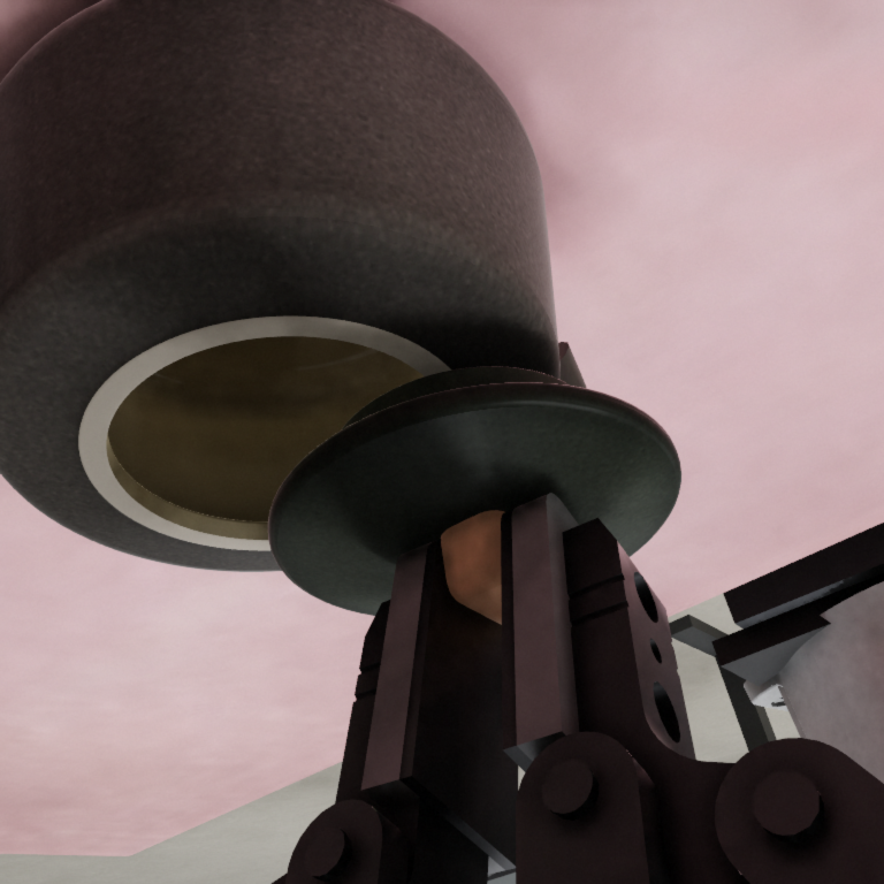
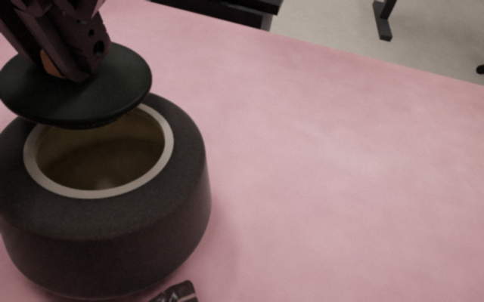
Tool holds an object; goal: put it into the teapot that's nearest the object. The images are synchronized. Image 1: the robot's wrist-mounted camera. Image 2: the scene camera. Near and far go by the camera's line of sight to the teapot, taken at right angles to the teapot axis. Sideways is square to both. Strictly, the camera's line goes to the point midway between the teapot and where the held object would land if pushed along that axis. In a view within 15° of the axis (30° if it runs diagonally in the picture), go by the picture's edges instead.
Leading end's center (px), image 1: (464, 455)
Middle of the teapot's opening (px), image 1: (286, 454)
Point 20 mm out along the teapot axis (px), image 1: (294, 572)
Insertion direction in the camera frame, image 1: [-0.16, -0.80, 0.58]
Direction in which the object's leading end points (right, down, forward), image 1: [-0.14, -0.80, 0.58]
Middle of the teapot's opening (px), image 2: (103, 140)
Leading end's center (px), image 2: (85, 98)
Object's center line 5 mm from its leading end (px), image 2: (83, 89)
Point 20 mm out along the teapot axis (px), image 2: (94, 103)
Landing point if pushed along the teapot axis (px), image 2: (86, 102)
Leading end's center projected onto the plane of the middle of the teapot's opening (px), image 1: (461, 443)

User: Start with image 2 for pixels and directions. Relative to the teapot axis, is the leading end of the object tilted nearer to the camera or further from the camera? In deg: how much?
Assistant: Further, 1°

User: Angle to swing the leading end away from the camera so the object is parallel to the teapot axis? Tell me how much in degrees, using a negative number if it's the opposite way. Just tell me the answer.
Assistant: -1

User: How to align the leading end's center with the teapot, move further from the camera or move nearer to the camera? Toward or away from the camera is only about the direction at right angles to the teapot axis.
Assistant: Nearer

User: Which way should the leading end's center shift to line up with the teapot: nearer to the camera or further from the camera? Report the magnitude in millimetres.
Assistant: Nearer, 26.7 mm

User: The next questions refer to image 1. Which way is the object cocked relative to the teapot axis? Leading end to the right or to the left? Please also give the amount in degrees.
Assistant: Right, 1°
